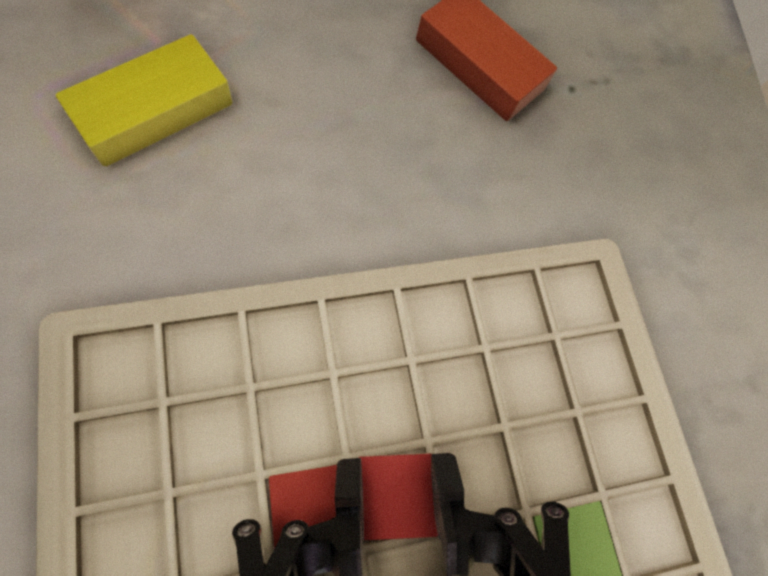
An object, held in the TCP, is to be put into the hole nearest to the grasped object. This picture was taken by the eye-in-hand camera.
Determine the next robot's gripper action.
Swing the object's tail end 6.2 degrees right and 3.3 degrees toward the top of the picture, pivoting on its leading end. Roll it 8.3 degrees counterclockwise, as seen from its tail end. Then slide it straight in.

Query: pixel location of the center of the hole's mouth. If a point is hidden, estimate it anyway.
(396, 494)

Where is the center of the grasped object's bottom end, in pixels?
(397, 494)

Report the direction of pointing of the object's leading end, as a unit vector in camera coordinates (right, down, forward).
[-0.01, 0.26, 0.97]

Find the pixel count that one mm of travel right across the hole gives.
2.9

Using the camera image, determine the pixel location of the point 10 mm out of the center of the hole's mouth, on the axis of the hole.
(400, 496)

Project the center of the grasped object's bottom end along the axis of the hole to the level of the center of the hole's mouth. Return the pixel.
(396, 494)

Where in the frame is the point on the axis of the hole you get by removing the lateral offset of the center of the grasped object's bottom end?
(397, 495)
